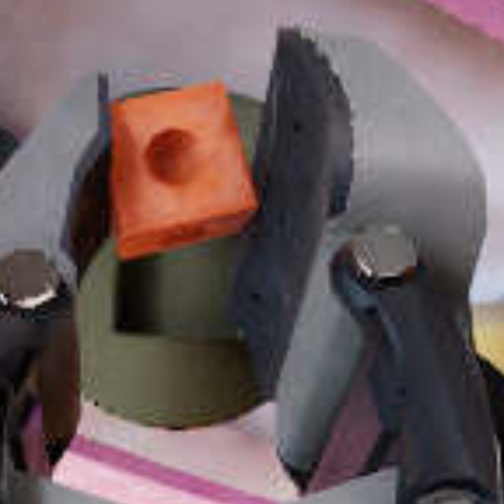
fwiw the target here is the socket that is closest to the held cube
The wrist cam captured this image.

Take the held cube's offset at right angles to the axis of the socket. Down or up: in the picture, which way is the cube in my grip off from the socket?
up

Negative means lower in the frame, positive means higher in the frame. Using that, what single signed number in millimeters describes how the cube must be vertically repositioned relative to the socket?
-10 mm

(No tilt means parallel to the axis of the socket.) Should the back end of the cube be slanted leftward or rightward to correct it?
It should be slanted leftward.

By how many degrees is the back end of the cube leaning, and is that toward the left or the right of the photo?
5.8°, toward the right.

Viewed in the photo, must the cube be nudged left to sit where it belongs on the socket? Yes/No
No

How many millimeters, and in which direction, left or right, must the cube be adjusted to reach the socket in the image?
2 mm, right

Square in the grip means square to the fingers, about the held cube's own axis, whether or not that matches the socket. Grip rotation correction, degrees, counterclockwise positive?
-14.5°

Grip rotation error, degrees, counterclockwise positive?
+14.5°

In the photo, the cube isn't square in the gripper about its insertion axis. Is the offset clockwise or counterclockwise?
Counterclockwise

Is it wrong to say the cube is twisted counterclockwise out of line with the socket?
No

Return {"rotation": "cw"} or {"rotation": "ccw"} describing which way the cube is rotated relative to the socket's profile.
{"rotation": "ccw"}
